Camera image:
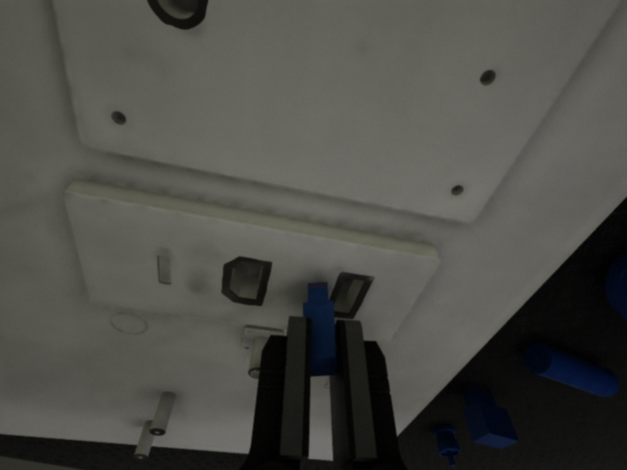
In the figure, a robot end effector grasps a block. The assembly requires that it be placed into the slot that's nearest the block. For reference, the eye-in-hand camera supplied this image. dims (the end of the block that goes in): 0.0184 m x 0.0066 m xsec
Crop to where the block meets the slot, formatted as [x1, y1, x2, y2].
[230, 230, 400, 400]
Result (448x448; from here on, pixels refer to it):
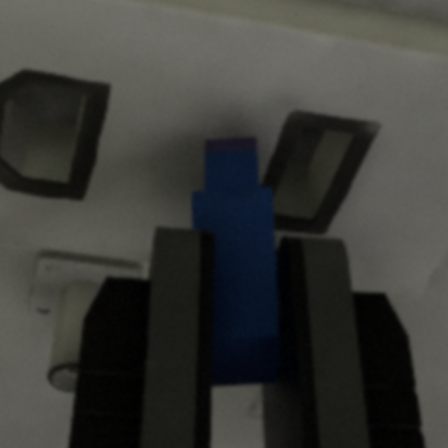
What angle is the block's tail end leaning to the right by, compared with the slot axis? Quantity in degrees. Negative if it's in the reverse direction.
0
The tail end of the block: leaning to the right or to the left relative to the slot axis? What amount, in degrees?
0°
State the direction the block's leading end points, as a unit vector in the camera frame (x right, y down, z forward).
[-0.01, -0.63, 0.78]
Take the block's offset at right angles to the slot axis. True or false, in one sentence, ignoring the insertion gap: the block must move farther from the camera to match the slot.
True, it must move farther from the camera.
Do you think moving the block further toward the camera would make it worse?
Yes
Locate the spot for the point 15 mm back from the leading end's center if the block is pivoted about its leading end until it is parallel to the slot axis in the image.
(237,281)
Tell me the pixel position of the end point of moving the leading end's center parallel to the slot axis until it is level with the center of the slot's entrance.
(234,168)
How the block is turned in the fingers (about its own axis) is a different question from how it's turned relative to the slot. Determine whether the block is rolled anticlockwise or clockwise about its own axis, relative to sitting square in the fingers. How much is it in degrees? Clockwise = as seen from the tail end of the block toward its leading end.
11° anticlockwise
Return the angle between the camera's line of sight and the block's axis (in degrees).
49
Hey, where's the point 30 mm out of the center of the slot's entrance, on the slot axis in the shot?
(330,382)
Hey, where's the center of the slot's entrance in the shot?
(309,177)
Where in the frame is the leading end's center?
(235,185)
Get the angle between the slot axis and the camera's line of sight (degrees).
50
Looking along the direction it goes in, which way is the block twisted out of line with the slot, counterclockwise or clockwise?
It's twisted 18° counterclockwise out of line.
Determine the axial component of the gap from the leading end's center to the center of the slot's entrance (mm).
3.0
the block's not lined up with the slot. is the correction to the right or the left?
to the right
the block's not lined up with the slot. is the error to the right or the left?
to the left
